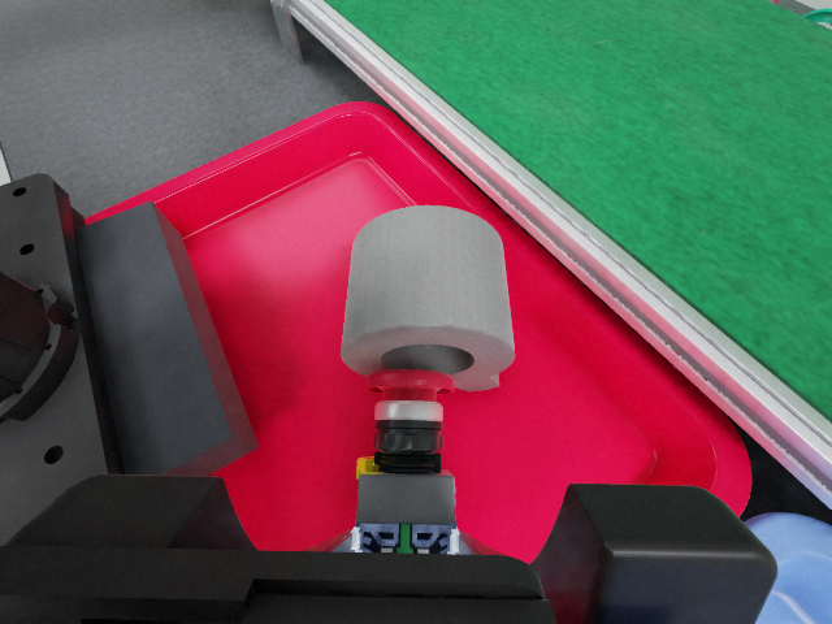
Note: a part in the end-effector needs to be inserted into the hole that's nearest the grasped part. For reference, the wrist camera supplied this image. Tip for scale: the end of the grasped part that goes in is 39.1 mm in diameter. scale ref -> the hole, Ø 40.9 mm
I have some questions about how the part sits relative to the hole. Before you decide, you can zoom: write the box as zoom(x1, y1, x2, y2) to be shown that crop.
zoom(250, 254, 620, 624)
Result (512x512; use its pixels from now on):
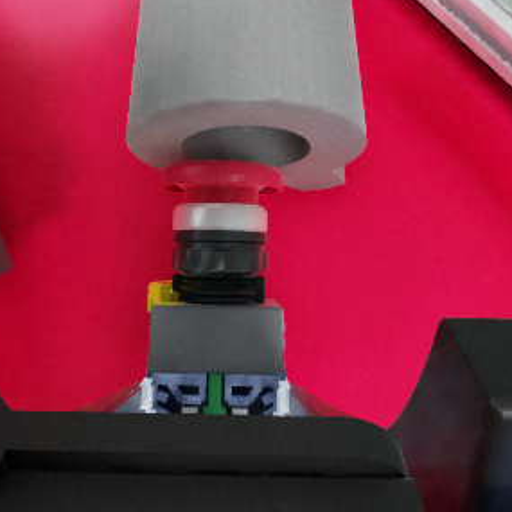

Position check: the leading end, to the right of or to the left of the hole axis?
left

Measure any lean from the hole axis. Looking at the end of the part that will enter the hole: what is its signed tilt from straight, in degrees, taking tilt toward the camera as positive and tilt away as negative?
9.1°

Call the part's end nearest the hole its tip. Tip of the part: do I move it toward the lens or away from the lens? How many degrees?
Away from the lens, 9.1°

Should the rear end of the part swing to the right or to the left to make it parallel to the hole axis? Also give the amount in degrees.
right, 0.4°

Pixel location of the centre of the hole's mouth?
(245, 149)

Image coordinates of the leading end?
(221, 164)

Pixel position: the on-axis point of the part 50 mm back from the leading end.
(217, 336)

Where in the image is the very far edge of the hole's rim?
(244, 169)

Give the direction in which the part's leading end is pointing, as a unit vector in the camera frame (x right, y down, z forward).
[0.02, -0.95, 0.31]

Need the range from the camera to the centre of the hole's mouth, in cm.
16.8 cm

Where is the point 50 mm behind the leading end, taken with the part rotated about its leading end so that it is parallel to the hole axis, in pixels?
(217, 337)

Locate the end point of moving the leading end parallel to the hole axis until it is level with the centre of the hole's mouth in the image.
(221, 154)
